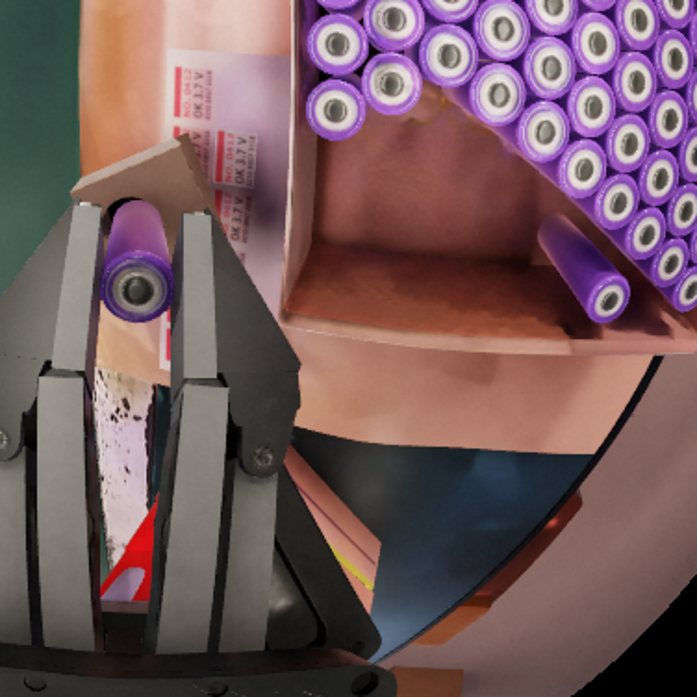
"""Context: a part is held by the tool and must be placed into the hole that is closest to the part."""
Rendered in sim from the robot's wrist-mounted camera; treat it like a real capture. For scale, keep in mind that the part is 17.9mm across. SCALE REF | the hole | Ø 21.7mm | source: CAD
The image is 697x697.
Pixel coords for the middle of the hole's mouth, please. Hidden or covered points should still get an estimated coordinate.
(130, 225)

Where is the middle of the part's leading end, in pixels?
(137, 223)

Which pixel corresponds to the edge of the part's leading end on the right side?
(162, 223)

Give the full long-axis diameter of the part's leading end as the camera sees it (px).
49 px

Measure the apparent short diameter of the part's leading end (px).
47 px

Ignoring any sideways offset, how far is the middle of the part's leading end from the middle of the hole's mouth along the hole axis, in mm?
Hard to tell from nearly end-on: about 0 to 18 mm. A side view would settle it.

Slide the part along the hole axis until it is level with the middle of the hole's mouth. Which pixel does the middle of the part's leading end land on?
(137, 219)

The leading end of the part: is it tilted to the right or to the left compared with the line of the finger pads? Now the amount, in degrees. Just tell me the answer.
left, 0.7°

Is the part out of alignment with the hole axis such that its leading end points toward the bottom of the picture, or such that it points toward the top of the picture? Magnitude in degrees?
down, 0.6°

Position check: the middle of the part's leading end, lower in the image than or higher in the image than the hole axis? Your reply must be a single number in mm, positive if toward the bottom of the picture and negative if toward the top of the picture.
-2.1

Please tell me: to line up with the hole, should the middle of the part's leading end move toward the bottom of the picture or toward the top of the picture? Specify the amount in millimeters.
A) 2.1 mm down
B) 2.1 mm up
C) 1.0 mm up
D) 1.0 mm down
A

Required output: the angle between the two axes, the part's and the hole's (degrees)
0.6°
